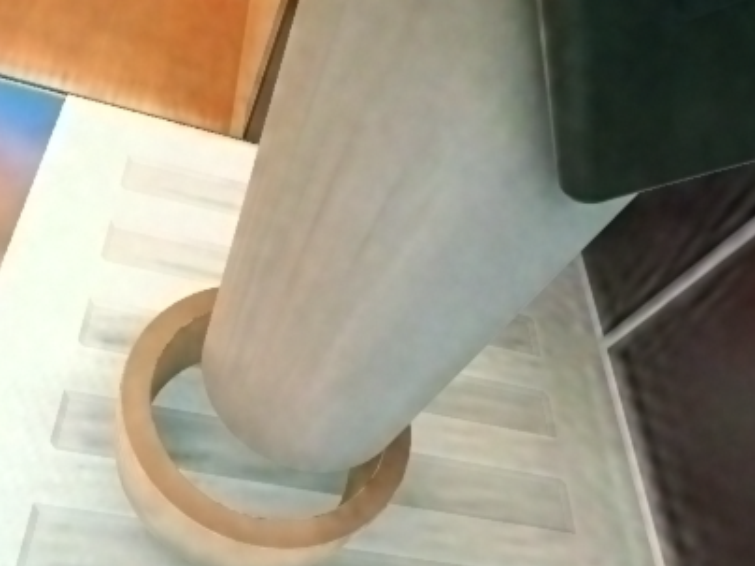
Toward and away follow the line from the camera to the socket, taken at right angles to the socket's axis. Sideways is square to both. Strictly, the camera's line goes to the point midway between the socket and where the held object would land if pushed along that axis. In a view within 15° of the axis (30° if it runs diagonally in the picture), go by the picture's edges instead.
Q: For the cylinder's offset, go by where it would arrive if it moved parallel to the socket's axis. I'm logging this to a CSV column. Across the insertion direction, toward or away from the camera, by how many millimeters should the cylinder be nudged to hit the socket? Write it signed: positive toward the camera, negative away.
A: 5.4
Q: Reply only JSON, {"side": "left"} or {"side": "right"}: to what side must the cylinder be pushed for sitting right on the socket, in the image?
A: {"side": "left"}
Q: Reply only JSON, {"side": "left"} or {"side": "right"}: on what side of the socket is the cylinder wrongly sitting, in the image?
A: {"side": "right"}
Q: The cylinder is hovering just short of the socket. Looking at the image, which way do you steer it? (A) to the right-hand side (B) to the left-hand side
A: B
